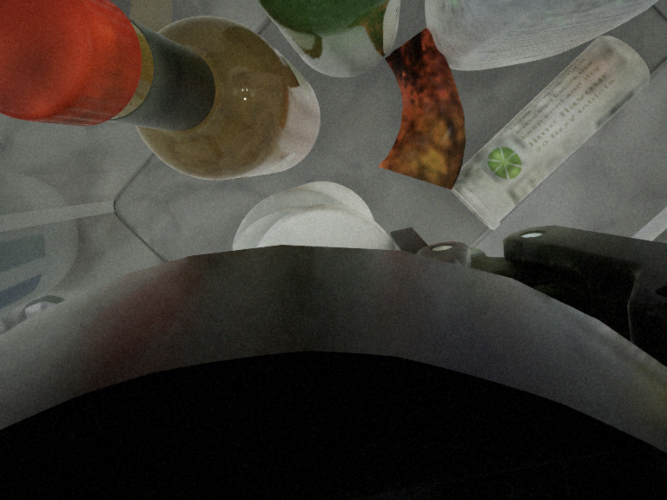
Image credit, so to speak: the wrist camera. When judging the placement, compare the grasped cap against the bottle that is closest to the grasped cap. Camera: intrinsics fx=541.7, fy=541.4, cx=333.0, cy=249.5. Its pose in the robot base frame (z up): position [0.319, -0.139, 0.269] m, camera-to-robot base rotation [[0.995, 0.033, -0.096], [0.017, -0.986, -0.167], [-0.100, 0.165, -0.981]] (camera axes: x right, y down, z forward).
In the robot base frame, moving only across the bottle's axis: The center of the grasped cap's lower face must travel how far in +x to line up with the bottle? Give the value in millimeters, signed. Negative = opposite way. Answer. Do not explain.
-12.3
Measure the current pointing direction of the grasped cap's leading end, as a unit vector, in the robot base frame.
[-0.10, 0.02, -0.99]
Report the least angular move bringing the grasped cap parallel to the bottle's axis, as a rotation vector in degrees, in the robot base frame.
[-1, -6, 0]
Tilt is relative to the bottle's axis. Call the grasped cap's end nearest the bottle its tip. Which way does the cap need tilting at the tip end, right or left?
Right
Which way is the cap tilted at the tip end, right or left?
Left
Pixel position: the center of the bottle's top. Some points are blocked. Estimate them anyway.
(289, 274)
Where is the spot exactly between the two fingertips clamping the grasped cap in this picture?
(326, 276)
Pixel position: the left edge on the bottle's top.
(227, 273)
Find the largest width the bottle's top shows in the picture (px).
126
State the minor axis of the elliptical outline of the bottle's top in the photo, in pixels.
120
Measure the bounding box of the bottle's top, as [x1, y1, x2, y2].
[228, 212, 352, 335]
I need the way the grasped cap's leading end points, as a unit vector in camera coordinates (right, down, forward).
[0.00, -0.19, 0.98]
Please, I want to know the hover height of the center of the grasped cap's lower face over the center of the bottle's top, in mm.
3.8
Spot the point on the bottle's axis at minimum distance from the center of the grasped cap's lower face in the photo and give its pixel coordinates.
(287, 276)
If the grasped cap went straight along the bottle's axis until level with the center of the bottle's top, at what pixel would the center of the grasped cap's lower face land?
(327, 275)
